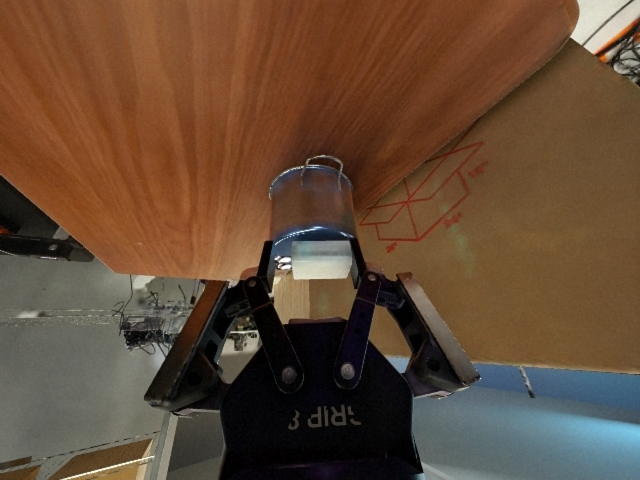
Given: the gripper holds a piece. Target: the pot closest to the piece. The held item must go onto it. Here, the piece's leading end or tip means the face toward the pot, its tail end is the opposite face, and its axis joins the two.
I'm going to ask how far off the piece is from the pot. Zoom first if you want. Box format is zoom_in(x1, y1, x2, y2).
zoom_in(220, 170, 390, 340)
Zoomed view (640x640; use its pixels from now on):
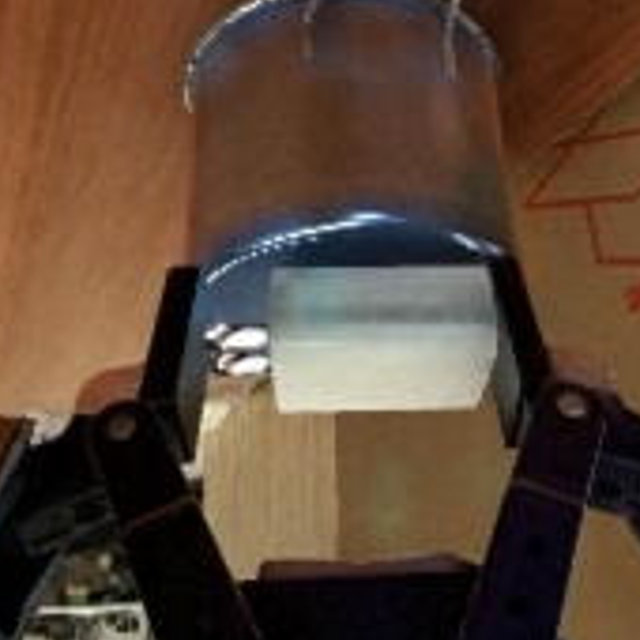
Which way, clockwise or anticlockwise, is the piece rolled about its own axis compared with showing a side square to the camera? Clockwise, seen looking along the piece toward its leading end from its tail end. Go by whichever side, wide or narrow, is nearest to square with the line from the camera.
Clockwise
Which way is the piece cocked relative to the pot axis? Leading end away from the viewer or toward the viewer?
Away
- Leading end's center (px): x=377, y=297
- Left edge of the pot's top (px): x=194, y=318
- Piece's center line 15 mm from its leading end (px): x=379, y=354
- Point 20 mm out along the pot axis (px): x=361, y=381
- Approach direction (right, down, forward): [-0.06, -0.89, 0.44]
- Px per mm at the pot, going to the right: 3.8
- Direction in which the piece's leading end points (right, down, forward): [-0.04, -0.83, 0.55]
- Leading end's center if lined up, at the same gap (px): x=358, y=327
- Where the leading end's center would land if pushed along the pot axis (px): x=375, y=277
